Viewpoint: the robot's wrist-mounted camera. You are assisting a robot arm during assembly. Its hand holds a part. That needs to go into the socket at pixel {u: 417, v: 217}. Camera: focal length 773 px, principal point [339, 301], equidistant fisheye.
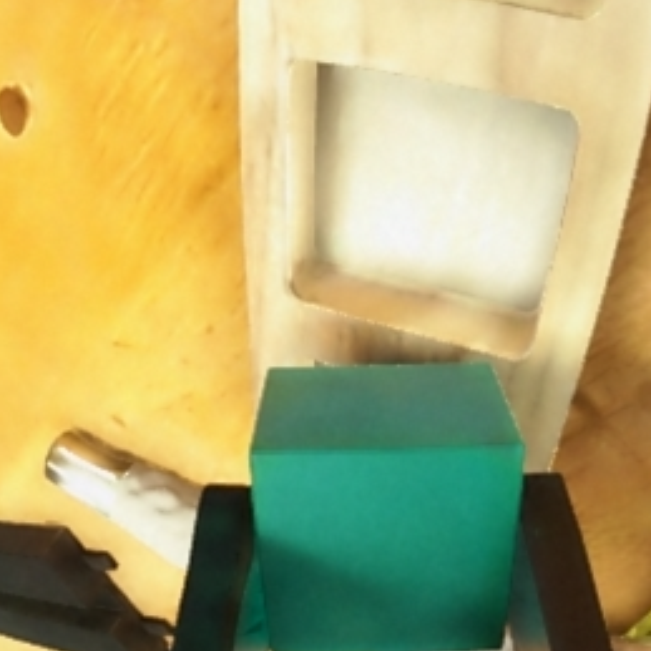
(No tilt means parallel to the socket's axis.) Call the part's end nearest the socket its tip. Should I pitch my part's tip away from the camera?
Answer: No.
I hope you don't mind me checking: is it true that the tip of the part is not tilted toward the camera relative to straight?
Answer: Yes
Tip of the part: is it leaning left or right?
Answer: Left.
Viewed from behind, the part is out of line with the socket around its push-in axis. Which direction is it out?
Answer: Counterclockwise
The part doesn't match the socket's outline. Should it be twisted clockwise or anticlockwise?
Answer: clockwise
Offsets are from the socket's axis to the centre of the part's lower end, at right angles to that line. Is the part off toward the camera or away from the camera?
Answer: away from the camera
